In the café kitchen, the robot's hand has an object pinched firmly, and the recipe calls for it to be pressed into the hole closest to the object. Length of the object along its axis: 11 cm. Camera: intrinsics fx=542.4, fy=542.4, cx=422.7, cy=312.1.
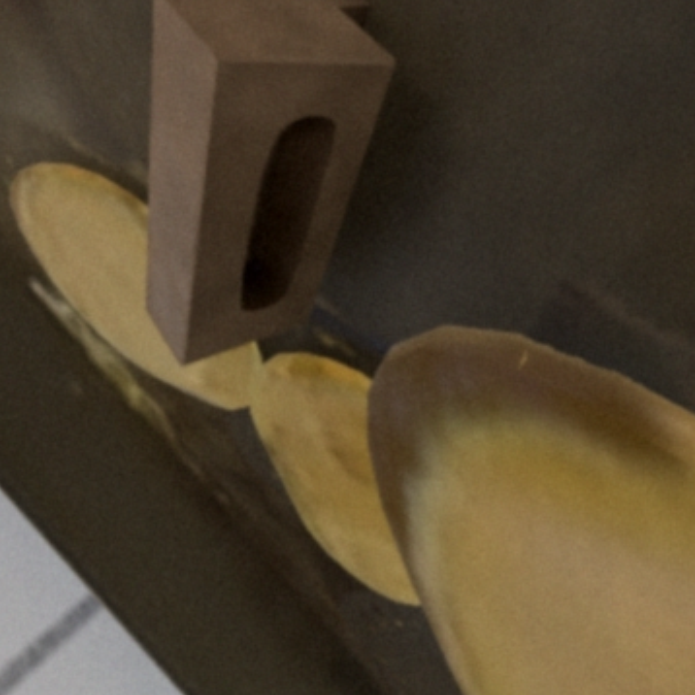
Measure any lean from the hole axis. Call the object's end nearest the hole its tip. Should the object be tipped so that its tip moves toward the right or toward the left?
Its tip should move toward the left.
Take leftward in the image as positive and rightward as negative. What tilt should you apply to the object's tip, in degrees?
2°
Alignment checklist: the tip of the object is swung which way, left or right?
right
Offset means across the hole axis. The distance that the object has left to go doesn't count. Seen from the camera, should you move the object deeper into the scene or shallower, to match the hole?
Deeper
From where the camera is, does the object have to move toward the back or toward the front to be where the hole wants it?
back
